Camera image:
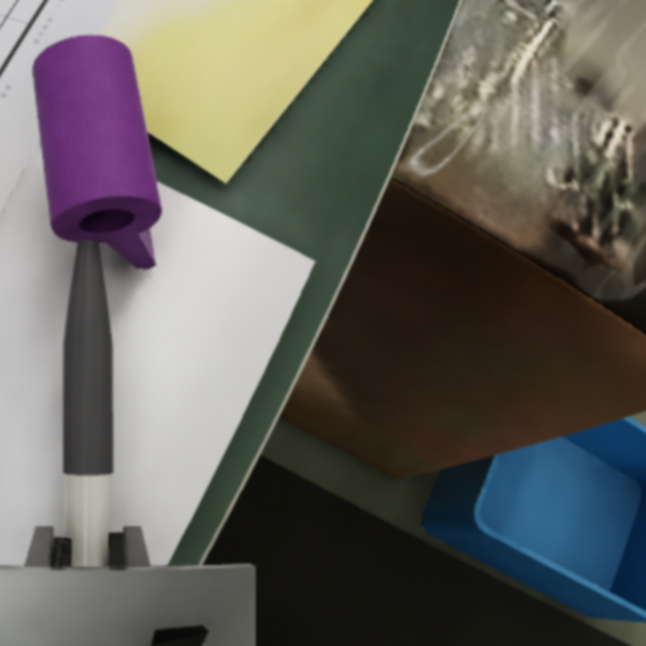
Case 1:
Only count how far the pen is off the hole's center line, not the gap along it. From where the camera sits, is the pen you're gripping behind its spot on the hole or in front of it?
Behind
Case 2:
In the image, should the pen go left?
No
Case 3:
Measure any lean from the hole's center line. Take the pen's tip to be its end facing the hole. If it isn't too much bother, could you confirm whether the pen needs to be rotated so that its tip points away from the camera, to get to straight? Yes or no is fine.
Yes
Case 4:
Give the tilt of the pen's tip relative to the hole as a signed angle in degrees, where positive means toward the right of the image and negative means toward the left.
+9°
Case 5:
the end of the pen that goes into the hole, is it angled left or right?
right
